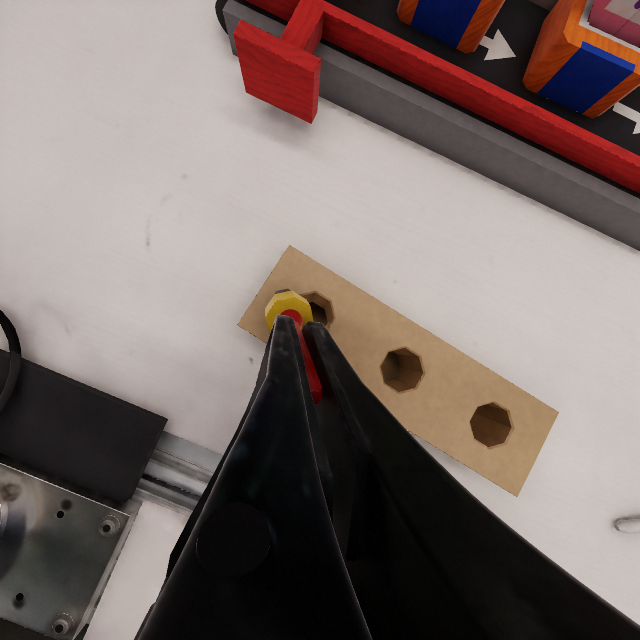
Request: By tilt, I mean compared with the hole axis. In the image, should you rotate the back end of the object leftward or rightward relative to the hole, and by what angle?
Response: Leftward, 7.5°
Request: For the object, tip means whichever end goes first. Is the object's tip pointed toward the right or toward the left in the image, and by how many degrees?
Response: Toward the left, 7.5°
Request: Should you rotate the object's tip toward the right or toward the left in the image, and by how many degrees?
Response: Toward the right, 7.5°
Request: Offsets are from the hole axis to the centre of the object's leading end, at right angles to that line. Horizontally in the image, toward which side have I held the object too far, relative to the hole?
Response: The left.
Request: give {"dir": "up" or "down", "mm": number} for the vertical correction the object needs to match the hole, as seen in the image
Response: {"dir": "down", "mm": 5}
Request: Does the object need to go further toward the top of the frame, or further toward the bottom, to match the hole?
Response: Further toward the bottom
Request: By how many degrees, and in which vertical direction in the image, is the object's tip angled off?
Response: 22.9° up
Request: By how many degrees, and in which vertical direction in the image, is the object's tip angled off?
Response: 22.9° up
